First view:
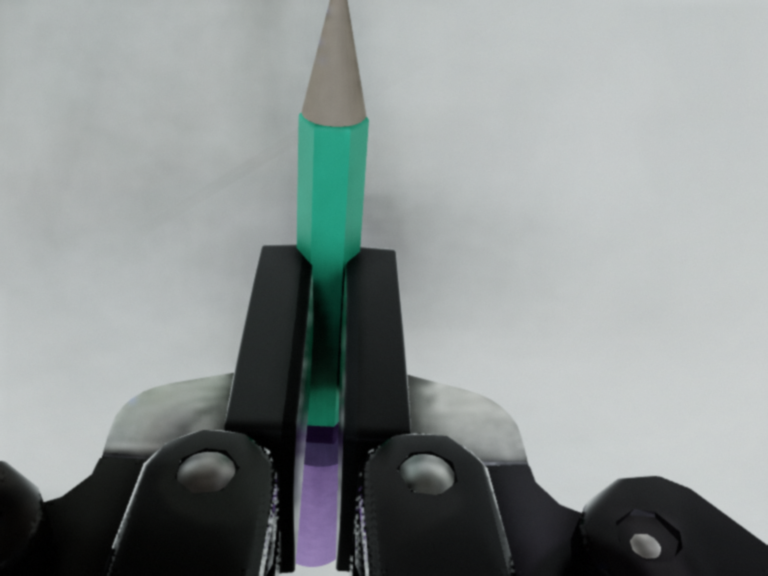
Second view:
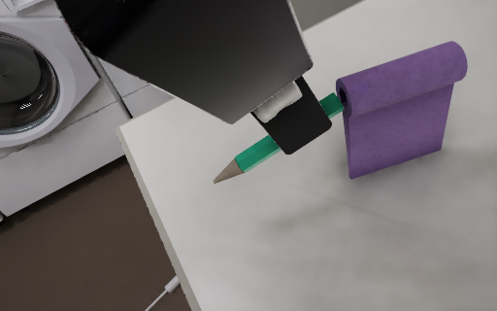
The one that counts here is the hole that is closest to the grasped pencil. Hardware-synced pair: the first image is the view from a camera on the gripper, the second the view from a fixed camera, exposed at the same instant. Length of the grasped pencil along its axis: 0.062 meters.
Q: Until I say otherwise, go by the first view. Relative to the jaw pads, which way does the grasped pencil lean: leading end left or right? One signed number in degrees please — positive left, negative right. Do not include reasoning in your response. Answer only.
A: 0
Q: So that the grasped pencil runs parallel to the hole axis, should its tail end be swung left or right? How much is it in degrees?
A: right, 1°
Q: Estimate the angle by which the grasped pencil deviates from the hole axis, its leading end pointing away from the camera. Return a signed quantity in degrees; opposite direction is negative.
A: -18
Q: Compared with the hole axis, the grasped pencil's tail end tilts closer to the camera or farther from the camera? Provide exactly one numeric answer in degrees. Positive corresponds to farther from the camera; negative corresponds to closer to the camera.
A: 18
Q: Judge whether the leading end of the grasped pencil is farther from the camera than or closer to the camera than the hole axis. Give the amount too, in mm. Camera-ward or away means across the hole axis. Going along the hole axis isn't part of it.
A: farther, 0.5 mm
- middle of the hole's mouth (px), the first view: (320, 419)
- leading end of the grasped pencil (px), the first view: (321, 410)
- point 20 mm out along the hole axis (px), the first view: (325, 349)
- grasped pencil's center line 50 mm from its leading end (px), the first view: (334, 97)
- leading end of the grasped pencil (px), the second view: (339, 100)
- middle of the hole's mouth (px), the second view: (343, 98)
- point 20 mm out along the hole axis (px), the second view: (295, 114)
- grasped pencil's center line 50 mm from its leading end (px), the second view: (236, 167)
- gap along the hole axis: 1.8 mm
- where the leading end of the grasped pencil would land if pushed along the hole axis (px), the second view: (343, 99)
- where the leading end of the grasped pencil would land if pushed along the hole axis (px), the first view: (321, 416)
